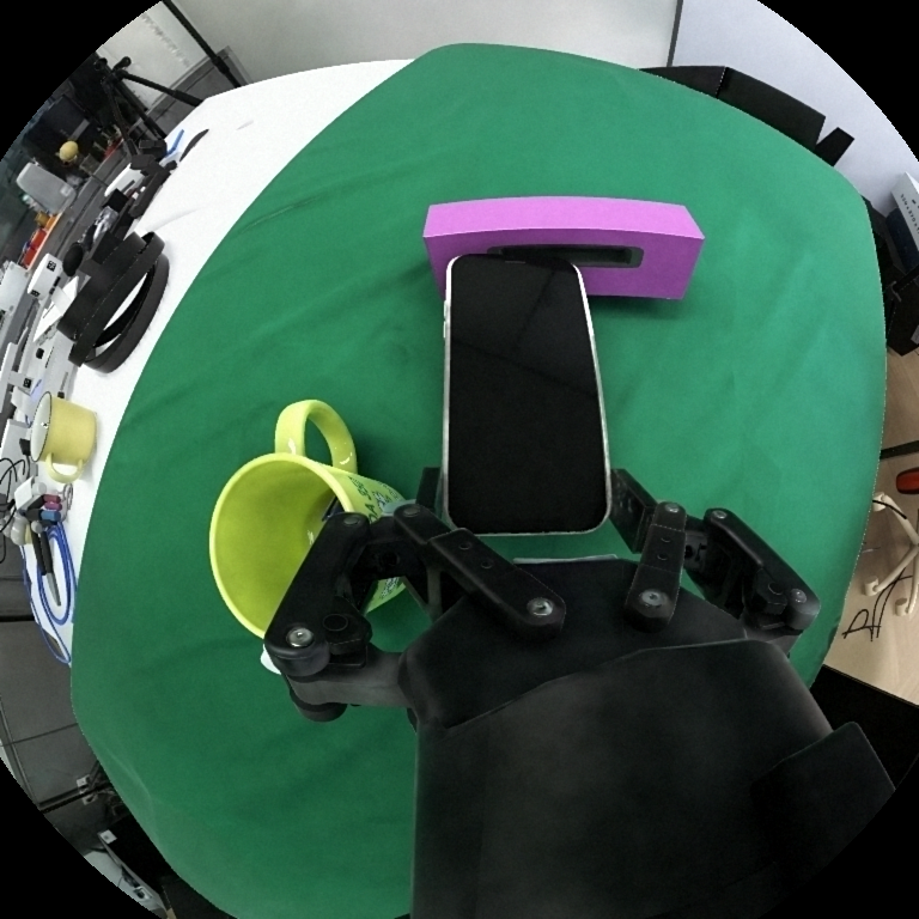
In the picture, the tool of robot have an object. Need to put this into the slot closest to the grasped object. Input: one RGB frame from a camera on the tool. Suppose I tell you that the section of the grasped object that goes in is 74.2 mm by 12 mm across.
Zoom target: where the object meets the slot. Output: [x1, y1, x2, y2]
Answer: [310, 200, 750, 640]
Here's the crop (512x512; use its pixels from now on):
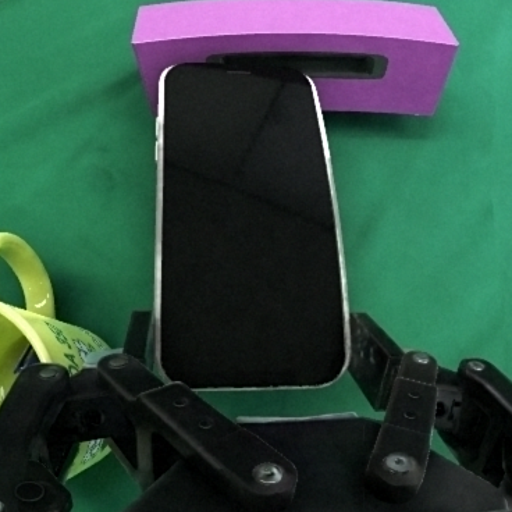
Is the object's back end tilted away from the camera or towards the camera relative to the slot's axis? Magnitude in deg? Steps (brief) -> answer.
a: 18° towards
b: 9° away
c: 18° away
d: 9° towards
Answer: If it were straight, the object would be seen about 38° from end-on
It's seen about 47° from end-on
Its back end leans 47 - 38 = 9° away from the camera, so its leading end points towards the camera
Final answer: b
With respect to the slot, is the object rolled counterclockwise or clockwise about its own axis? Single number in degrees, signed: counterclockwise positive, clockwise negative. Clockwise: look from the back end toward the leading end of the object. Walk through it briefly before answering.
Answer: Across its leading end, its midline runs from (176, 68) to (294, 73)
Matched to the slot, that would run from (177, 74) to (296, 67)
So it's rolled about 9° clockwise
Final answer: -9
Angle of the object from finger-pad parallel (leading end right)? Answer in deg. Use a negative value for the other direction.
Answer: 0
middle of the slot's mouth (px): (298, 65)
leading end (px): (236, 69)
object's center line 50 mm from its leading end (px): (243, 152)
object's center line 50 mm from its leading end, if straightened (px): (240, 142)
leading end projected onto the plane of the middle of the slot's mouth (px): (236, 67)
